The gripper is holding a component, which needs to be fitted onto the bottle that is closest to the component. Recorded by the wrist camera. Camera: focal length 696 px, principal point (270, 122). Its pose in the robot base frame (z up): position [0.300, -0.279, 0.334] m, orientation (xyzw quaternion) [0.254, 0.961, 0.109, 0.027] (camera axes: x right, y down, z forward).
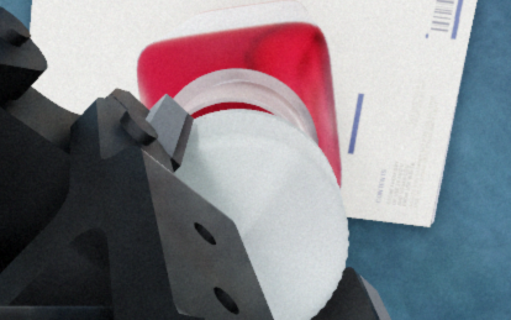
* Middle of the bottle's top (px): (233, 174)
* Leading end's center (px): (238, 208)
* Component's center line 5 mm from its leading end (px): (238, 217)
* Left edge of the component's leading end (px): (136, 195)
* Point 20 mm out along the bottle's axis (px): (228, 205)
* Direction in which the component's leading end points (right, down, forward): [-0.01, -0.24, 0.97]

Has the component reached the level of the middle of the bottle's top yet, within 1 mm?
No
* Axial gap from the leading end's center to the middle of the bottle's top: 14.1 mm
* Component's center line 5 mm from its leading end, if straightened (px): (237, 217)
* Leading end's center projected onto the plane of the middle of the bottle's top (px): (241, 186)

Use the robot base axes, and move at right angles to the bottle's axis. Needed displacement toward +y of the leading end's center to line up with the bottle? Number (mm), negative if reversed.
-3.4

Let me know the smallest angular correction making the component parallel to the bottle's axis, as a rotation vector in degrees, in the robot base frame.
[1, 0, 0]

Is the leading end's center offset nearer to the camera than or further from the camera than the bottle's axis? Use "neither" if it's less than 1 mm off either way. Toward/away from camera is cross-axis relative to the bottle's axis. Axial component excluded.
Further

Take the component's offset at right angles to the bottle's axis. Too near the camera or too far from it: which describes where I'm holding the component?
Too far from it.

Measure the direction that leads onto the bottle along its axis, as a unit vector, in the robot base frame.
[0.00, 0.00, -1.00]

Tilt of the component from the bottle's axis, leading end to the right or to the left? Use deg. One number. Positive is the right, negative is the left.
0

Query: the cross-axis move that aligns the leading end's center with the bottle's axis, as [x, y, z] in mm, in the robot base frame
[0.2, -3.4, 0.0]
